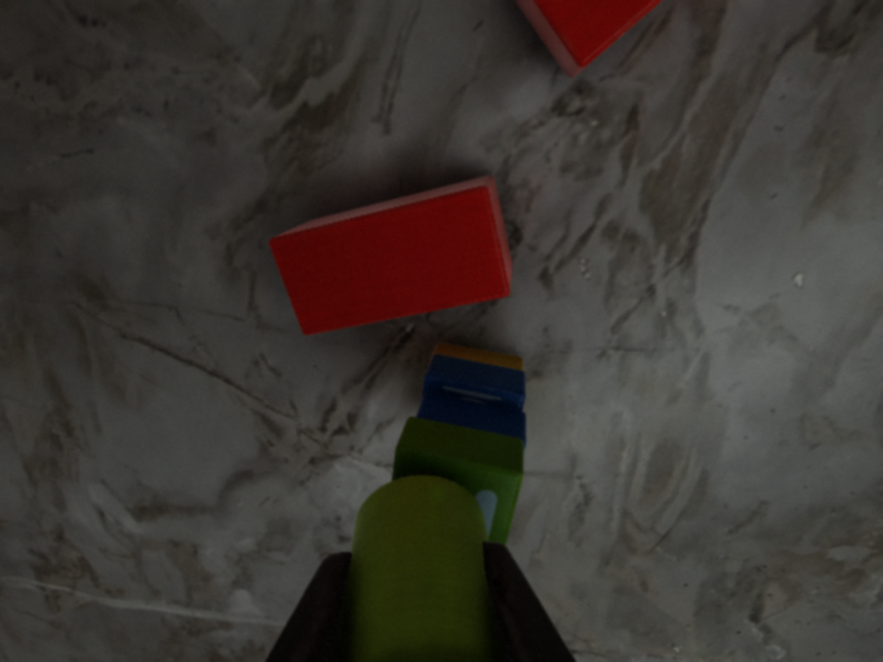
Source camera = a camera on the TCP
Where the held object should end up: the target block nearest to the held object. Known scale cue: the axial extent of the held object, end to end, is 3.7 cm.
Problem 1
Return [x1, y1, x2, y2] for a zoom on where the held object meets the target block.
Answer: [290, 362, 590, 662]
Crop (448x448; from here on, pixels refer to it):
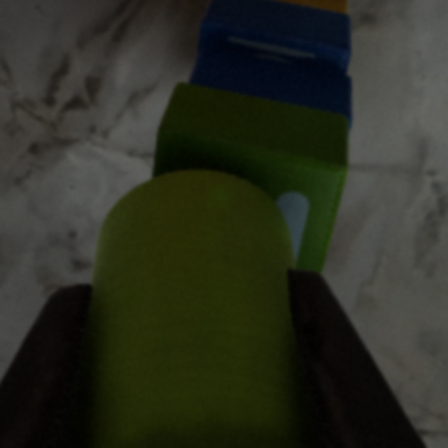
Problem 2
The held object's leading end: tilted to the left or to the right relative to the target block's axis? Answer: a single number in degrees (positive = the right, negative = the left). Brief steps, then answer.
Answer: Leading end at (194, 244)
20 mm back along its center line: (196, 364)
If it were straight, that would be at (163, 364)
The difference has a component of 32.2 px to the right
At about 8.15 px/mm, that's 32.2 / 8.15 = 4.0 mm
Its tail end leans asin(4.0 / 20) = 12° that way, so its leading end points to the left
Answer: -12
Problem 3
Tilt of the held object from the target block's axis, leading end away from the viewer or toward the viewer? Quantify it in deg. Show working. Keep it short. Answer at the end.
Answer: If it were straight, the held object would be seen about 45° from end-on
It's seen about 43° from end-on
Its tail end leans 45 - 43 = 2° toward the viewer, so its leading end points away from the viewer
Answer: Away, 2°
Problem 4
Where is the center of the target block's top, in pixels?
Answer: (238, 223)
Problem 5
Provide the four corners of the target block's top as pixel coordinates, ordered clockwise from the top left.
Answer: (156, 128), (348, 167), (314, 311), (141, 273)
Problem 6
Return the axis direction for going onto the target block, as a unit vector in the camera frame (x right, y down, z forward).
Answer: [0.15, -0.38, 0.91]
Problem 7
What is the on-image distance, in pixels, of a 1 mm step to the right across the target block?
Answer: 6.6
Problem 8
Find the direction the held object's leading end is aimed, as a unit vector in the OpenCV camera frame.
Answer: [-0.05, -0.37, 0.93]
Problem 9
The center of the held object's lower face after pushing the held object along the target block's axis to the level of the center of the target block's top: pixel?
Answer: (200, 219)
